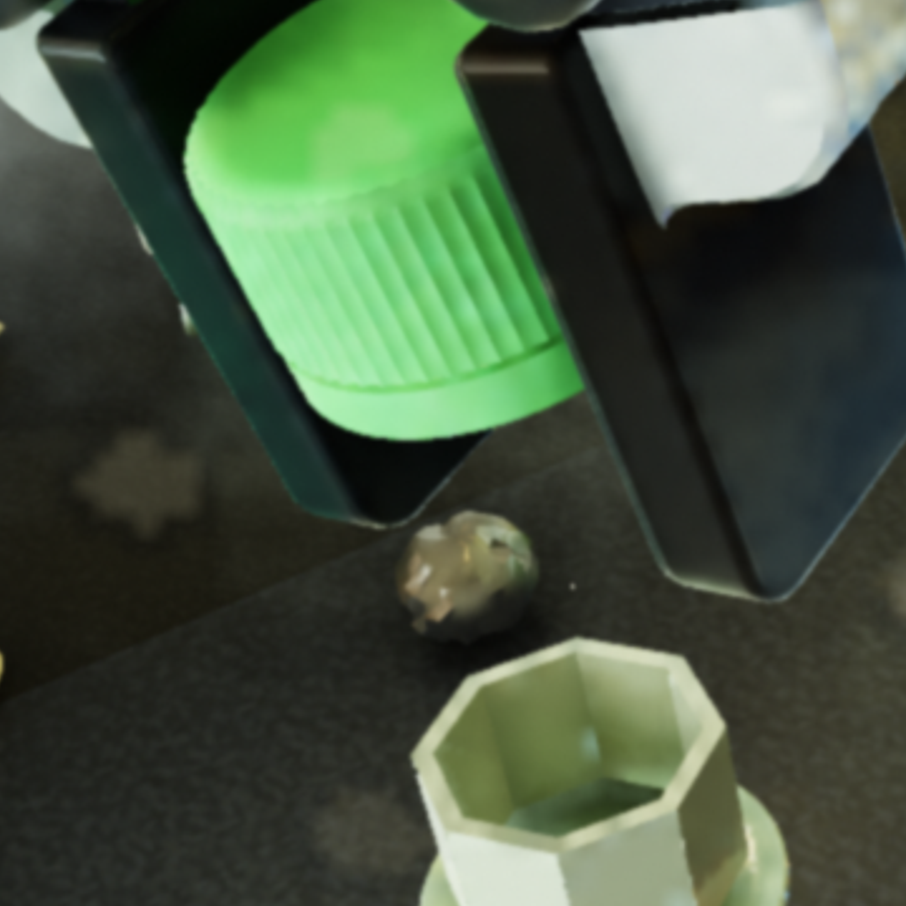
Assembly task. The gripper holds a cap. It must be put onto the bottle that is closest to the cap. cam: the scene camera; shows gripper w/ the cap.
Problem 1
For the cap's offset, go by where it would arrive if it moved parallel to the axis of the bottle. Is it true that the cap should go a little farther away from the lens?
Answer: No
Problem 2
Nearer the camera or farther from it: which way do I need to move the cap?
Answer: Nearer the camera.
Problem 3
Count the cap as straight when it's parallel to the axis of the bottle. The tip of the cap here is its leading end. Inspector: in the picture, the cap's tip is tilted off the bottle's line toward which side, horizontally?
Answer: Right
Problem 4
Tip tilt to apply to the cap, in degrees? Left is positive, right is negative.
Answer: +12°
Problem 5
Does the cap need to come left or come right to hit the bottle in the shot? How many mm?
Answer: Left, 2.4 mm
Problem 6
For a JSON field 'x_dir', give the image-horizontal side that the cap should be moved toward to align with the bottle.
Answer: left
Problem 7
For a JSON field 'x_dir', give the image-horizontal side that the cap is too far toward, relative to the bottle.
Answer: right
